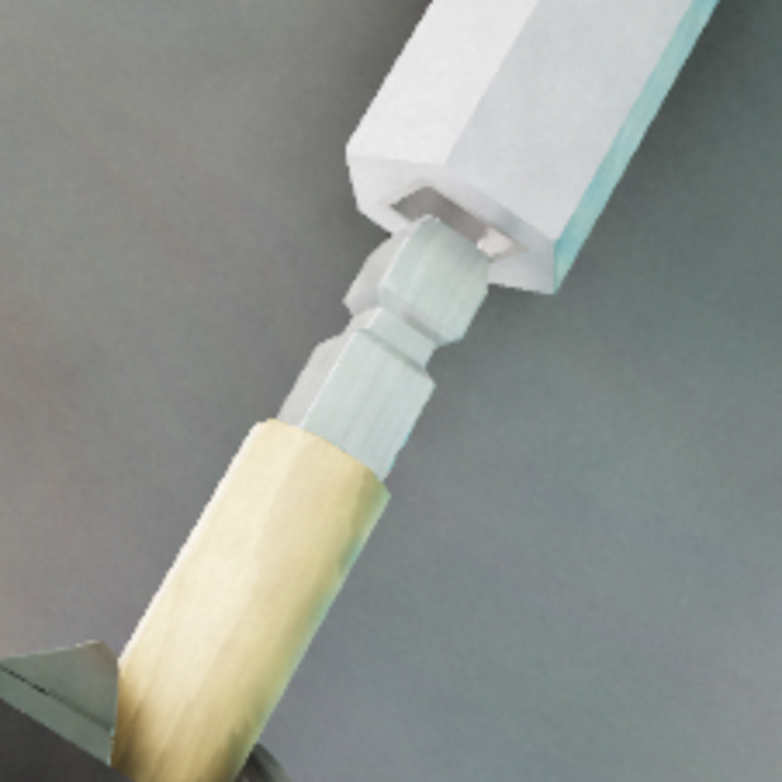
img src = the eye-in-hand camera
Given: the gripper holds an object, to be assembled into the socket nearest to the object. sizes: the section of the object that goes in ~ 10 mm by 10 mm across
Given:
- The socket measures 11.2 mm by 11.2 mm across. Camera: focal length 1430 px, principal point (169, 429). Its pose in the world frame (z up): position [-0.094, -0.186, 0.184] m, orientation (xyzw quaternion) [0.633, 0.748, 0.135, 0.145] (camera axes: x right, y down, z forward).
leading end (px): (444, 241)
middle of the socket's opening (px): (450, 225)
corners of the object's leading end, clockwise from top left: (394, 227), (428, 208), (496, 256), (459, 272)
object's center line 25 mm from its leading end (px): (327, 449)
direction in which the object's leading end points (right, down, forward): [0.50, -0.84, 0.20]
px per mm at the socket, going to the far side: 3.5
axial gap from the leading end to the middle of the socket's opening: 3 mm

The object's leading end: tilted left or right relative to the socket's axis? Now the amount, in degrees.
0°

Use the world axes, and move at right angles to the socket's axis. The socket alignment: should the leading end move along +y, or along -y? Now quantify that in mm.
0 mm

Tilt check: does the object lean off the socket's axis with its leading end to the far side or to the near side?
far side

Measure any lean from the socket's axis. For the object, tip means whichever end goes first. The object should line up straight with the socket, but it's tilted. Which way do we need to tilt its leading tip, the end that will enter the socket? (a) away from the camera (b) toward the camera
b

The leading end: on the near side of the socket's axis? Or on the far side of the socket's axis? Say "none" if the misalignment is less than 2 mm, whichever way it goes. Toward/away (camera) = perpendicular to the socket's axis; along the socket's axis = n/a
near side

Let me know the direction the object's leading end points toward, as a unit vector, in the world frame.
[-0.77, 0.36, -0.53]

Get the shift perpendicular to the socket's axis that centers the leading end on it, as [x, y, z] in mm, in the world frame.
[1.6, -0.1, -2.8]
